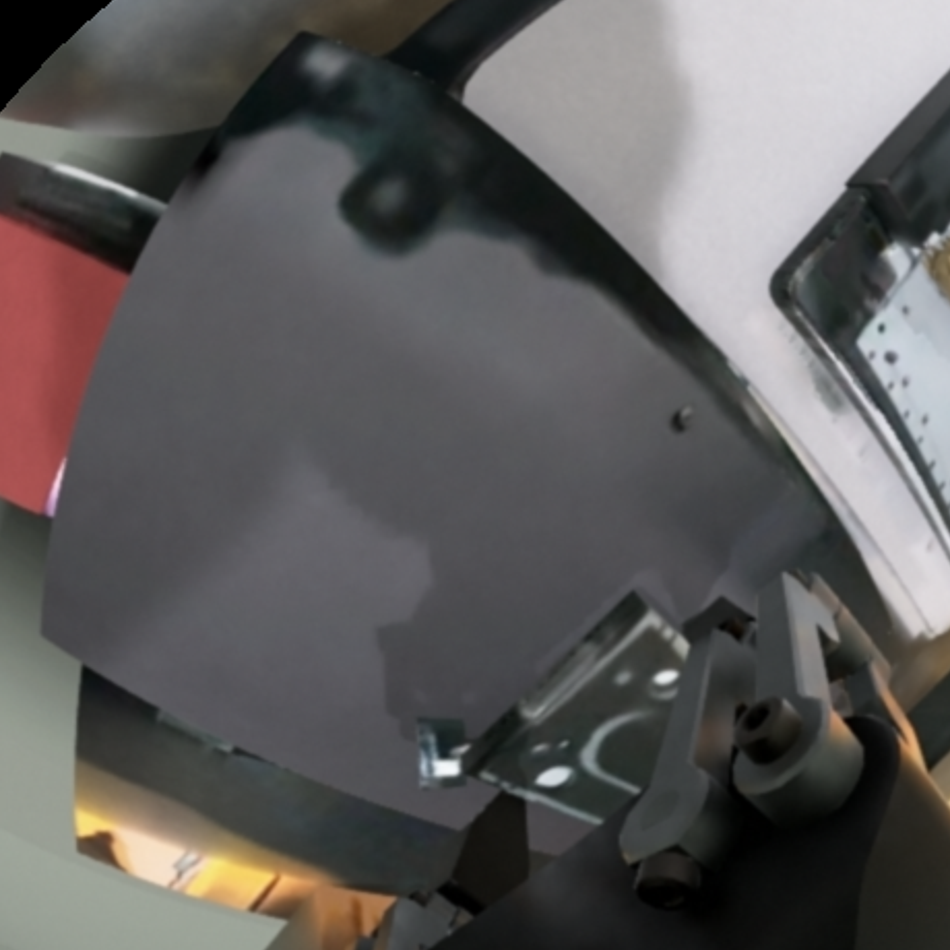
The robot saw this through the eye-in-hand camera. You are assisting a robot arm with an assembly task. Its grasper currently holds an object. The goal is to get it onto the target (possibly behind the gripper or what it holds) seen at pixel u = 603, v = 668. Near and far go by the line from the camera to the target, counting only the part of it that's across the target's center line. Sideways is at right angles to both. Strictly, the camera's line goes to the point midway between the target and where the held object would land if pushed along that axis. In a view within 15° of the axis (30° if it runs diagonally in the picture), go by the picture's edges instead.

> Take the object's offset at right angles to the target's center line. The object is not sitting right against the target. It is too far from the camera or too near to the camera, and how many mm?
Too far from the camera, by 31.5 mm.
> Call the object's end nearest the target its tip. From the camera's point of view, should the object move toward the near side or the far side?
Toward the near side.
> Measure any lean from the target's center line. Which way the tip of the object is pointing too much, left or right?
It points too much to the left.
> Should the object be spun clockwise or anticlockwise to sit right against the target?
anticlockwise
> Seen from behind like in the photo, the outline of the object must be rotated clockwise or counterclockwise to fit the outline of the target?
counterclockwise
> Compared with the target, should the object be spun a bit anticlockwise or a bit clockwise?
anticlockwise
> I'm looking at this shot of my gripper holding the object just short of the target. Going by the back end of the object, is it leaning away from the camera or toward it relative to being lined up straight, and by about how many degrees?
Toward the camera, 5°
